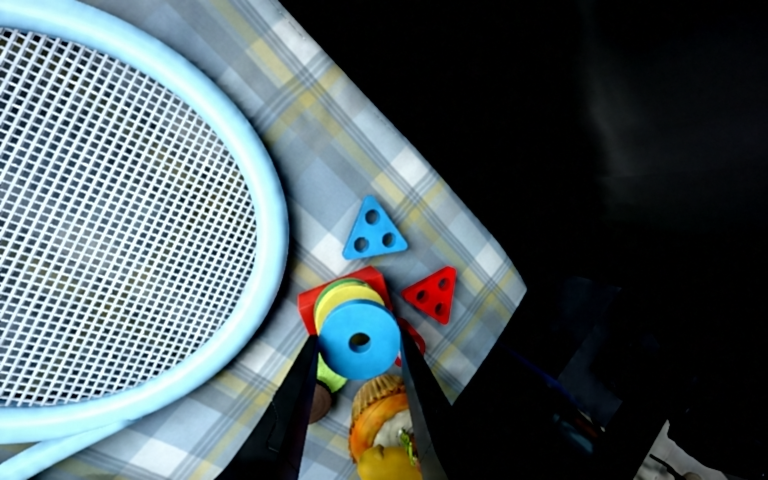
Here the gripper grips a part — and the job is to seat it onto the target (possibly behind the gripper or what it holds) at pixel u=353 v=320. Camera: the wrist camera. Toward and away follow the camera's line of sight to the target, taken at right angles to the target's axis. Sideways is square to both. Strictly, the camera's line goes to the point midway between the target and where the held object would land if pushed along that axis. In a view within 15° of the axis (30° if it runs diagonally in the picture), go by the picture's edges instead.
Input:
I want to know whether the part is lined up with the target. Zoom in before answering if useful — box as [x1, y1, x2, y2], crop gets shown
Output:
[290, 260, 430, 400]
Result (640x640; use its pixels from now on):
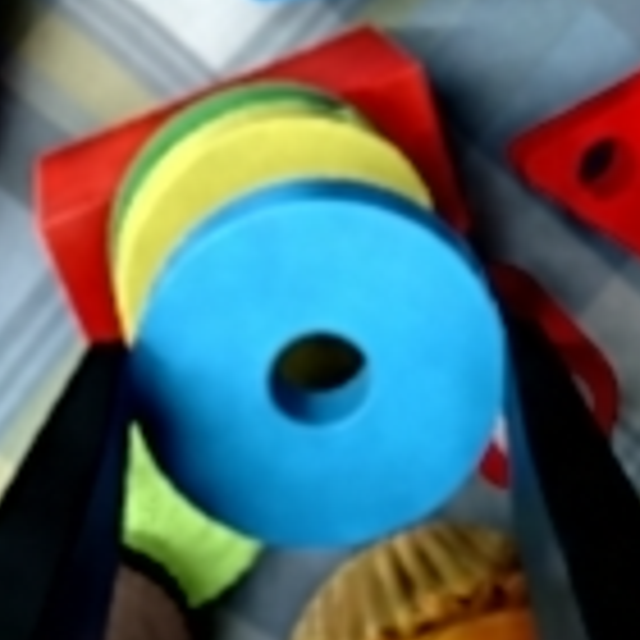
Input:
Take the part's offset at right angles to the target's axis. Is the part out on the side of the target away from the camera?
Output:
Yes
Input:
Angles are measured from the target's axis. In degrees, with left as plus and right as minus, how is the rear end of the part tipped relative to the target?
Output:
+13.3°
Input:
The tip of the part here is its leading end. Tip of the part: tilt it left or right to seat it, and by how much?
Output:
Left by 13.3°
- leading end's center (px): (321, 345)
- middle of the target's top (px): (288, 275)
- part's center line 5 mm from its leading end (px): (320, 367)
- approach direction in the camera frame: [-0.31, -0.14, 0.94]
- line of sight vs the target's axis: 27.6°
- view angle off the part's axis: 29.3°
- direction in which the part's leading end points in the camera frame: [-0.07, -0.16, 0.98]
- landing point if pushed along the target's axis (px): (294, 287)
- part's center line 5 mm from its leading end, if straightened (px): (330, 365)
